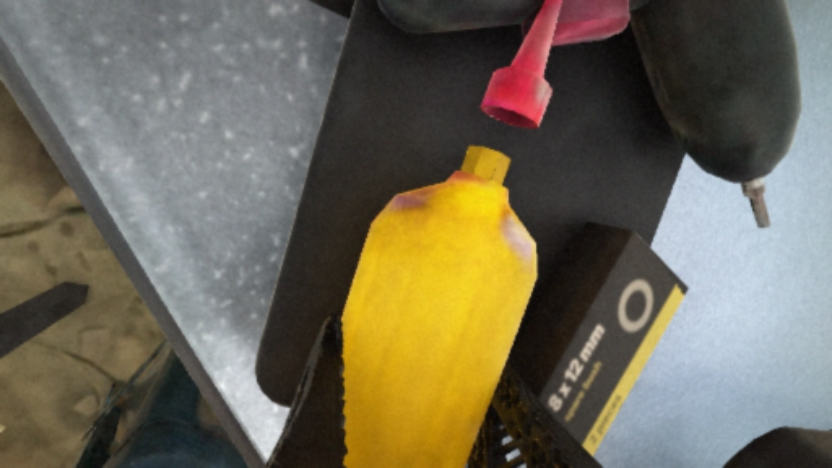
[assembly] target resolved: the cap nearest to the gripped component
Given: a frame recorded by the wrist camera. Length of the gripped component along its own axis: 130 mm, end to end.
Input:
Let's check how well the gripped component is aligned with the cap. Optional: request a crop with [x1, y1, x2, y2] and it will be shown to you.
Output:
[350, 50, 580, 280]
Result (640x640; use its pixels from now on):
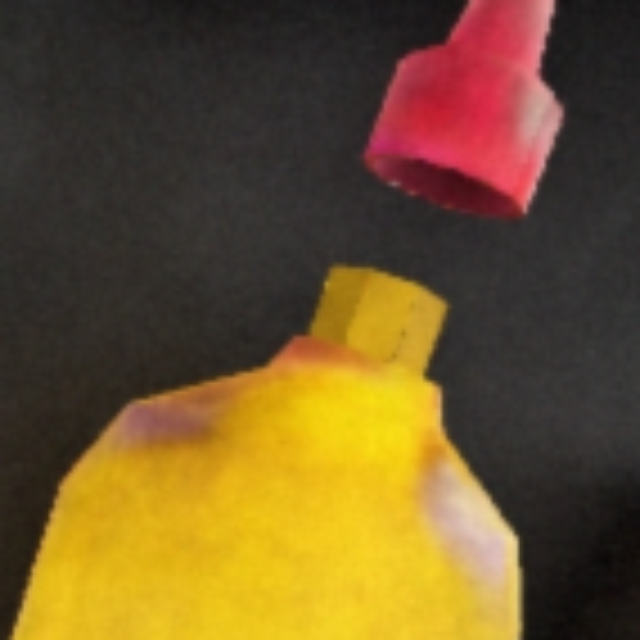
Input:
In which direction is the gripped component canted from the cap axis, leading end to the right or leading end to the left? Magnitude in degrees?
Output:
3° left
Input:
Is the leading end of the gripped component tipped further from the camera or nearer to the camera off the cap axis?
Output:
further
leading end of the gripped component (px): (386, 290)
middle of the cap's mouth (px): (443, 185)
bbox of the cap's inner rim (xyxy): [376, 155, 513, 214]
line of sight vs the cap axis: 77°
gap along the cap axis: 13.1 mm
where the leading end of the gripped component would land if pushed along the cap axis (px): (429, 184)
